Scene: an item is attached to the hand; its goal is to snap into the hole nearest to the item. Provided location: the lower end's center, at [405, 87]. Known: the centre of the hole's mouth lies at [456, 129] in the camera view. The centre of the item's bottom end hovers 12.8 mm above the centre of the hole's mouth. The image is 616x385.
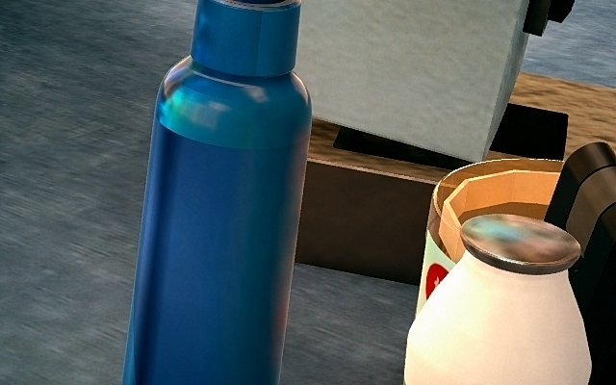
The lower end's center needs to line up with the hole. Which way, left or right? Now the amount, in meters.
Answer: Right, 0.0199 m
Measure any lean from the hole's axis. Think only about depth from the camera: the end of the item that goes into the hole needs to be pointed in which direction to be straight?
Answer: Toward the camera
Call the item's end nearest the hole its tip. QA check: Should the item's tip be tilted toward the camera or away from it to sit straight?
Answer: The tip should be tilted 12° toward the camera.
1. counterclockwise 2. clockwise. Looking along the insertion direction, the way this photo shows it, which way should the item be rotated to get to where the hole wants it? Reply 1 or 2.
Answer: 1
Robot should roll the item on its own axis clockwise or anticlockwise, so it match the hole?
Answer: anticlockwise
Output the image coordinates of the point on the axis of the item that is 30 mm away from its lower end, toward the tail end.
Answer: [420, 12]
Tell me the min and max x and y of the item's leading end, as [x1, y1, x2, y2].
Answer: [278, 15, 522, 167]
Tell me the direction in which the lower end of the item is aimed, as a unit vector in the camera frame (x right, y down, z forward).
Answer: [-0.15, 0.81, 0.56]
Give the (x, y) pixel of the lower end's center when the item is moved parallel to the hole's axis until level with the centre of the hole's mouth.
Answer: [399, 121]
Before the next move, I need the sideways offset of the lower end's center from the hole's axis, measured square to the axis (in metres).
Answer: 0.0200 m
